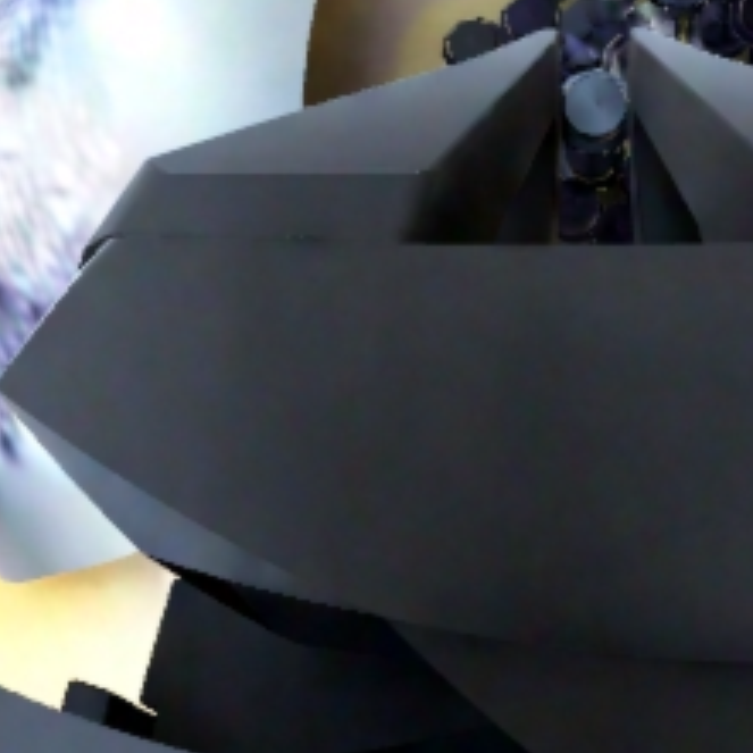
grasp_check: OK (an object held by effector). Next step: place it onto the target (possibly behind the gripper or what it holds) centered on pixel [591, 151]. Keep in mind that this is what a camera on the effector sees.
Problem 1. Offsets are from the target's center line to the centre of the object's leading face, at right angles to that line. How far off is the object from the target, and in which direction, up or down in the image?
2 mm up
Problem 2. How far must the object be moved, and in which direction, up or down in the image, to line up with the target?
2 mm down
